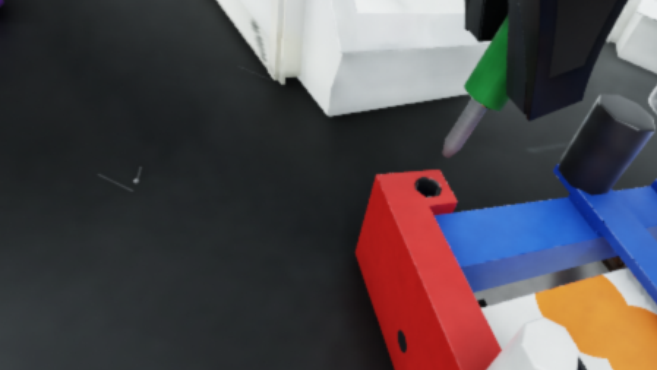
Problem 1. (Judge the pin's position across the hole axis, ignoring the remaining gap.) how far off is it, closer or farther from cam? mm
farther, 8.9 mm

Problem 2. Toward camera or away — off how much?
8.9 mm away from the camera.

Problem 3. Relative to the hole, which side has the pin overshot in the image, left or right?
Right

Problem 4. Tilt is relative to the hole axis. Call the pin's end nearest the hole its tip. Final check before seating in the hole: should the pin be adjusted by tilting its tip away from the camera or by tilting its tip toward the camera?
It should be adjusted by tilting its tip 10° away from the camera.

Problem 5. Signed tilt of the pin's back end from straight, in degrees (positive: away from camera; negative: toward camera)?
+10°

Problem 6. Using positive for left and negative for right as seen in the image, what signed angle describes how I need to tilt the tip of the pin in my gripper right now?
-11°
